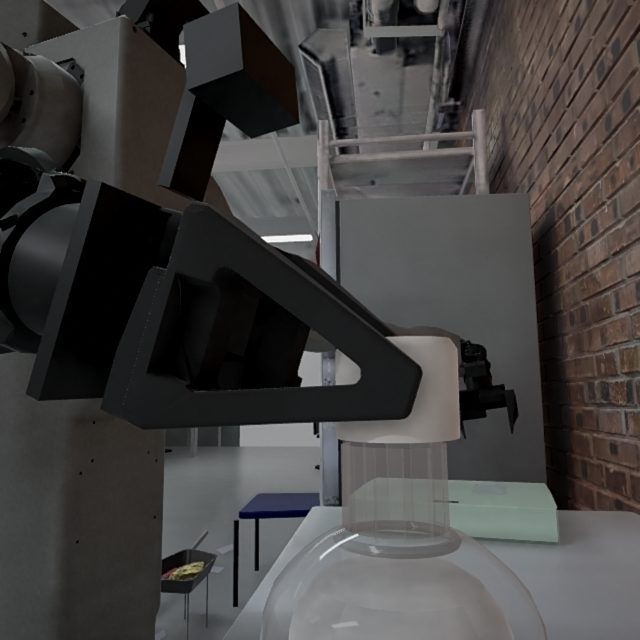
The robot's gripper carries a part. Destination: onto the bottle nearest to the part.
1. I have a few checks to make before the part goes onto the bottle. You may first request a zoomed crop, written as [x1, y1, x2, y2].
[310, 340, 490, 520]
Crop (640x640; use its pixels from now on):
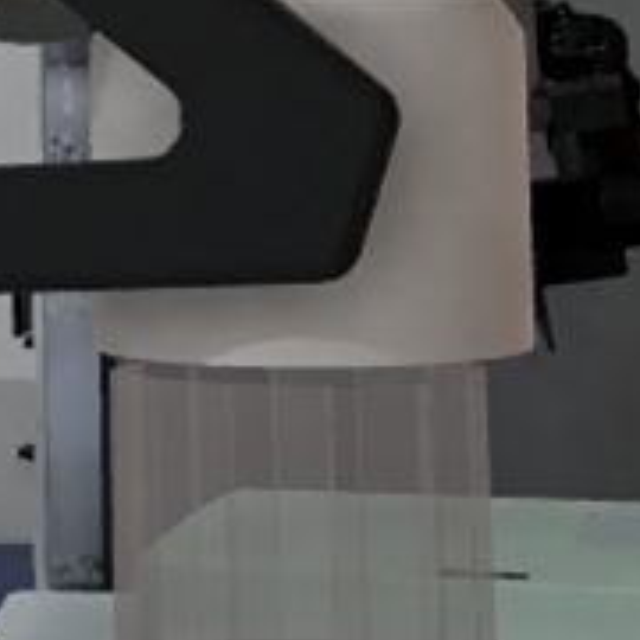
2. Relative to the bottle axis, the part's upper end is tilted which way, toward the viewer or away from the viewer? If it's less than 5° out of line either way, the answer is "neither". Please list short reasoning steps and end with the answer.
If it were straight, the part would be seen about 86° from end-on
It's seen about 85° from end-on
Its upper end leans 86 - 85 = 1° toward the viewer, so its bottom points away from the viewer
Answer: neither
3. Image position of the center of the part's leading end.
(308, 344)
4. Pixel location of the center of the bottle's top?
(297, 369)
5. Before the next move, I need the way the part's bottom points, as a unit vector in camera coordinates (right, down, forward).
[0.02, 0.99, -0.12]
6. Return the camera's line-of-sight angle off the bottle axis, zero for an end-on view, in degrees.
85°
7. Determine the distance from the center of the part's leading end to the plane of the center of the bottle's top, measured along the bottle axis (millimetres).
2.3 mm
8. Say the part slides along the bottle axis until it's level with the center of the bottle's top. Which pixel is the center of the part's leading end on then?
(309, 372)
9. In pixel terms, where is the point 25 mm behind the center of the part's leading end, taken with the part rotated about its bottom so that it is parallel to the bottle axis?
(299, 50)
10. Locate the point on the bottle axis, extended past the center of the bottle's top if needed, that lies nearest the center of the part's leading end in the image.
(296, 341)
